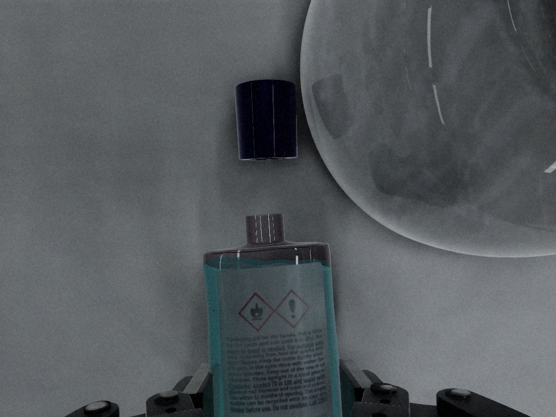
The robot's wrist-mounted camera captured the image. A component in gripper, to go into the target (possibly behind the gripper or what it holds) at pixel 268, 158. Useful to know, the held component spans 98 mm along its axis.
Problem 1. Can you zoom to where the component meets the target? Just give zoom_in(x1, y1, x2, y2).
zoom_in(100, 50, 410, 360)
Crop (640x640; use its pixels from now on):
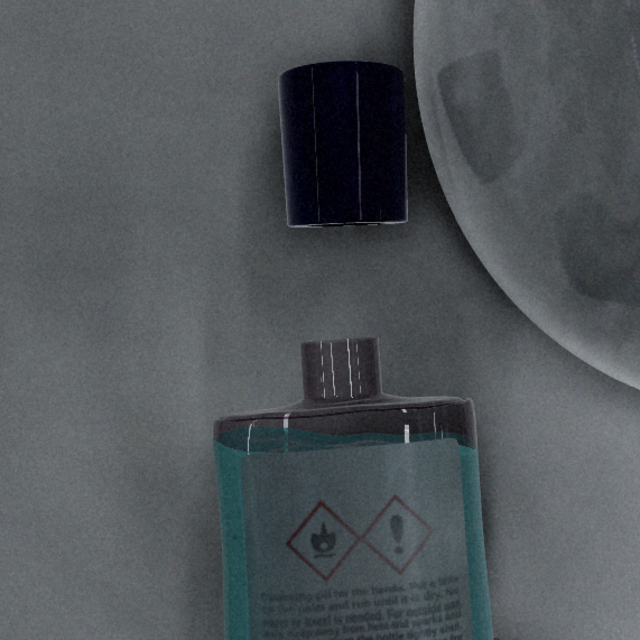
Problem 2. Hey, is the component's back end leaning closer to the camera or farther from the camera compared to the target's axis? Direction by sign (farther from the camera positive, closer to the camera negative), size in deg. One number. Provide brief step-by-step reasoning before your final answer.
If it were straight, the component would be seen about 96° from end-on
It's seen about 88° from end-on
Its back end leans 96 - 88 = 8° closer to the camera, so its leading end points farther from the camera
Answer: -8
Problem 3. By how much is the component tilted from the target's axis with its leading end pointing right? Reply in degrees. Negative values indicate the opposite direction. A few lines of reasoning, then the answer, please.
Leading end at (339, 340)
50 mm back along its center line: (358, 607)
If it were straight, that would be at (354, 593)
The difference has a component of 3.5 px right
At about 5.23 px/mm, that's 3.5 / 5.23 = 0.7 mm
Its back end leans asin(0.7 / 50) = 1° that way, so its leading end points left
Answer: -1
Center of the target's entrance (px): (347, 223)
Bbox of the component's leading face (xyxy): [299, 337, 378, 343]
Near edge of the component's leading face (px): (338, 339)
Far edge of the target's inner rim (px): (347, 225)
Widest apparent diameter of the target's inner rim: 82 px
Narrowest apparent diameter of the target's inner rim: 3 px
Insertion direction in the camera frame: [-0.06, -0.99, -0.09]
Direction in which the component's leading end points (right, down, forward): [-0.07, -1.00, 0.05]
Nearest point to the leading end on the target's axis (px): (354, 341)
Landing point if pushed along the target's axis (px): (332, 225)
